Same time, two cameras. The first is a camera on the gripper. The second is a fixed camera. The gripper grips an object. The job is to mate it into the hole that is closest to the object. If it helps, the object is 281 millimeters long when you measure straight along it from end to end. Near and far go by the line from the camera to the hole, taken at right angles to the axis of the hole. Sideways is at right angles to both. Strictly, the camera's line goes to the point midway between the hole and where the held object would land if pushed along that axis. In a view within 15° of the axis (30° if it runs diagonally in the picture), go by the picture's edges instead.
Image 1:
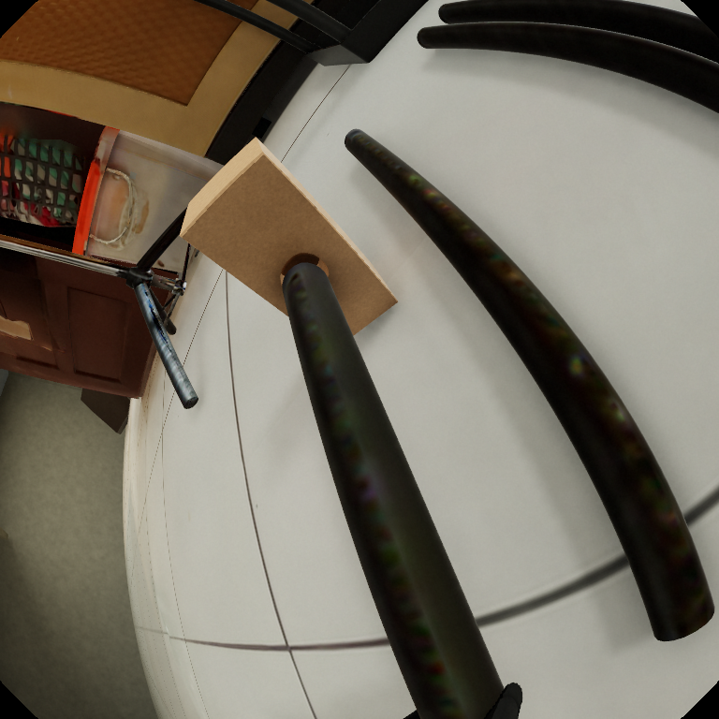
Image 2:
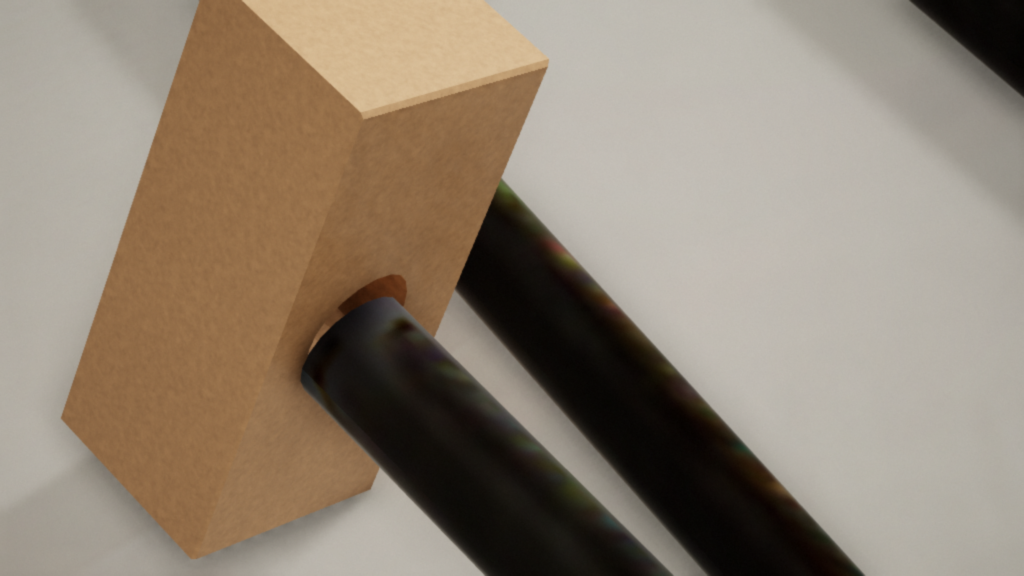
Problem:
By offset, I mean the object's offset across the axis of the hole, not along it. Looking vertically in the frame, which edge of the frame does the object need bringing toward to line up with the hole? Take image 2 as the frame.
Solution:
The top edge

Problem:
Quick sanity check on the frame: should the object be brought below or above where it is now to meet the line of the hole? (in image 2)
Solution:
Above
